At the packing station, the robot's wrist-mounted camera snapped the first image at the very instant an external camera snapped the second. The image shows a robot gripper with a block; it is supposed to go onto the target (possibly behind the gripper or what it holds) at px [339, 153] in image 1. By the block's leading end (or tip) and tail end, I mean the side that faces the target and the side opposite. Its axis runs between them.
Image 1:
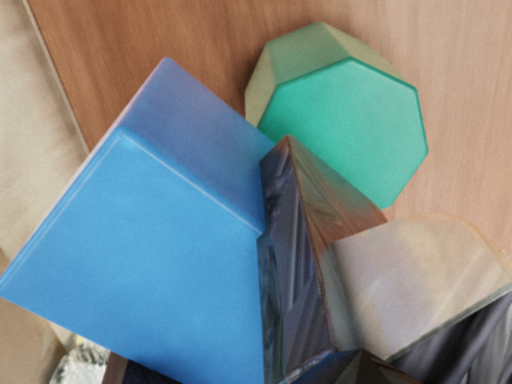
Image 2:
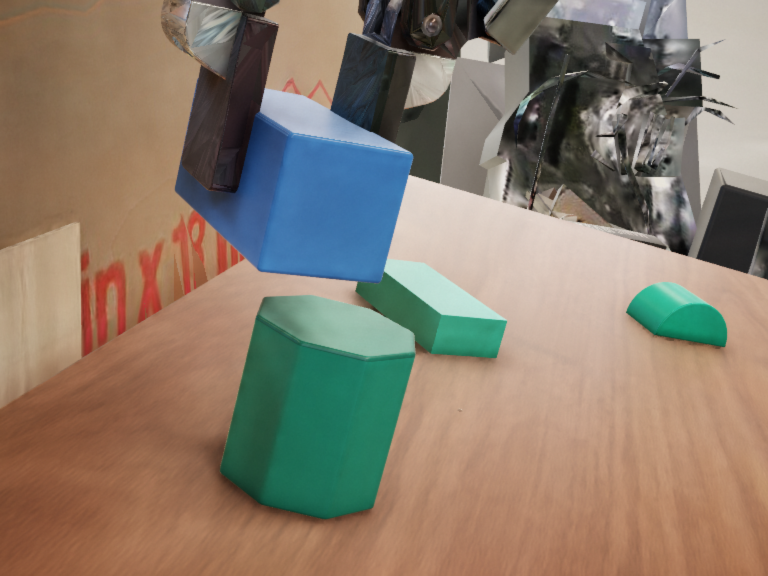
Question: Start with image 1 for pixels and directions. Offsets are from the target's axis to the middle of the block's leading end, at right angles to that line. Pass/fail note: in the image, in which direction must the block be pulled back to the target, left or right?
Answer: Right
